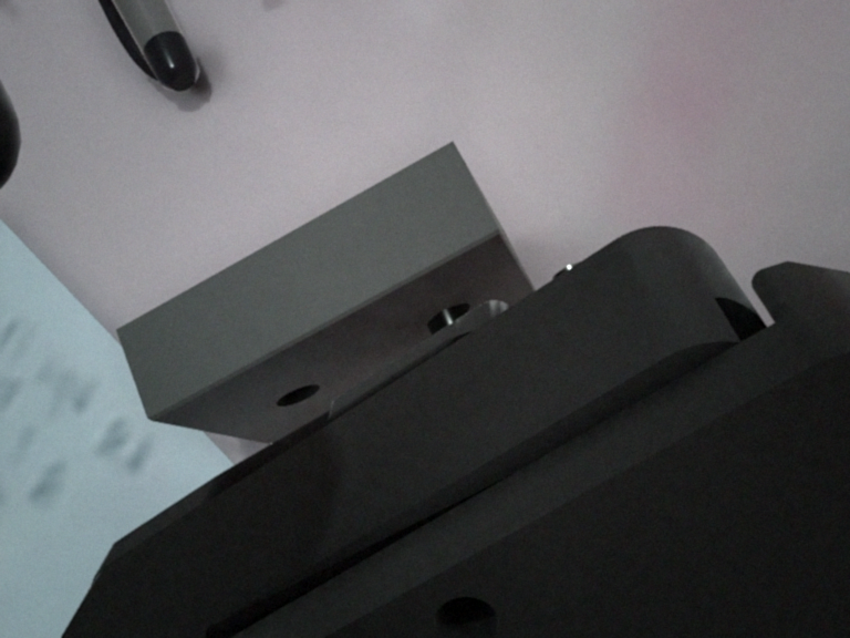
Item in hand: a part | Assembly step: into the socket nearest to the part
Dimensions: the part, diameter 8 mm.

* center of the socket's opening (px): (448, 315)
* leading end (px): (447, 316)
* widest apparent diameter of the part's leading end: 44 px
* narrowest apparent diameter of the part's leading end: 18 px
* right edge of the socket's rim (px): (470, 305)
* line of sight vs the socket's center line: 72.7 degrees
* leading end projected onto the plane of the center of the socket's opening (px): (445, 314)
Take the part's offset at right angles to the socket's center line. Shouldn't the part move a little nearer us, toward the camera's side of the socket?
No
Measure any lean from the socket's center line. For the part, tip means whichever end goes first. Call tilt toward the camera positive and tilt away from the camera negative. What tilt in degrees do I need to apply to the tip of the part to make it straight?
+6.4°
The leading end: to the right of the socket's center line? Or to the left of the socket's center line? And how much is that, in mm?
0.3 mm left
